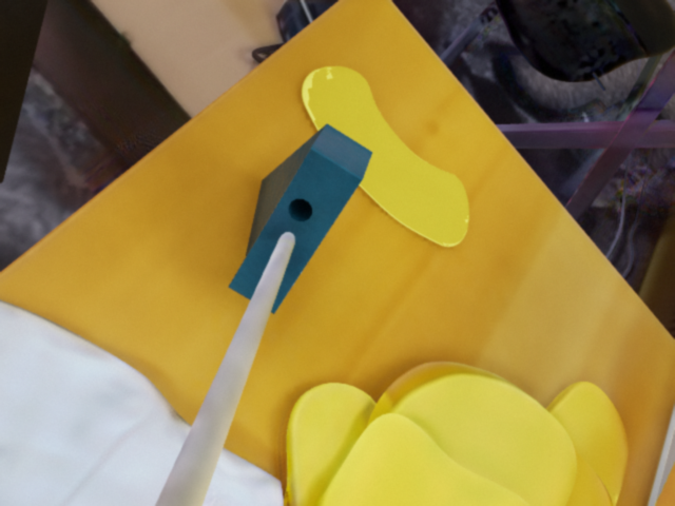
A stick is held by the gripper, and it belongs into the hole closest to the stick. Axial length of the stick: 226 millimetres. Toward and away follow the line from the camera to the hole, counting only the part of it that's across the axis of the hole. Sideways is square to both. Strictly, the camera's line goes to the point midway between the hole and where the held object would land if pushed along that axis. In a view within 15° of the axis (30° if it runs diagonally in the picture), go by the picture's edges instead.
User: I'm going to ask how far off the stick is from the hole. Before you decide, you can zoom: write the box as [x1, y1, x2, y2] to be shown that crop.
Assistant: [240, 170, 350, 280]
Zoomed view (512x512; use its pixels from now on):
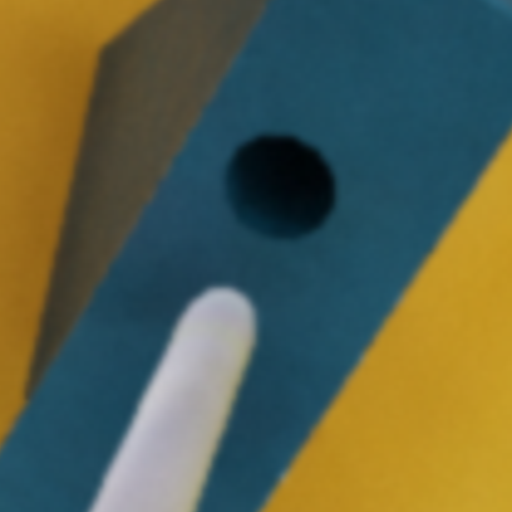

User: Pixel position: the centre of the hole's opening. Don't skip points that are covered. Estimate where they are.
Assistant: x=279, y=187

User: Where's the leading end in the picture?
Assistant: x=226, y=309

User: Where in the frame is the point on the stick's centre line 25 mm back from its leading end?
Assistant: x=154, y=484

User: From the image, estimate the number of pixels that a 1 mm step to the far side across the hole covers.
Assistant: 13.7

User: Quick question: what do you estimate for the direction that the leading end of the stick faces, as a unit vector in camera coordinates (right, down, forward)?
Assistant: [0.10, -0.44, 0.89]

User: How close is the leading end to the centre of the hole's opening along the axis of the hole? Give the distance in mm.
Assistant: 2 mm

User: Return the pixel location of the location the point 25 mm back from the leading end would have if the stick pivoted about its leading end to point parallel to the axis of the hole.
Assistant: x=132, y=481

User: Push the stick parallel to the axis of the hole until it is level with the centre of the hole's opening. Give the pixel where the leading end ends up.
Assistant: x=233, y=297

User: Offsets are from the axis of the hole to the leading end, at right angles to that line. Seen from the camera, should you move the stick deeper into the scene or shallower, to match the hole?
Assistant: Shallower
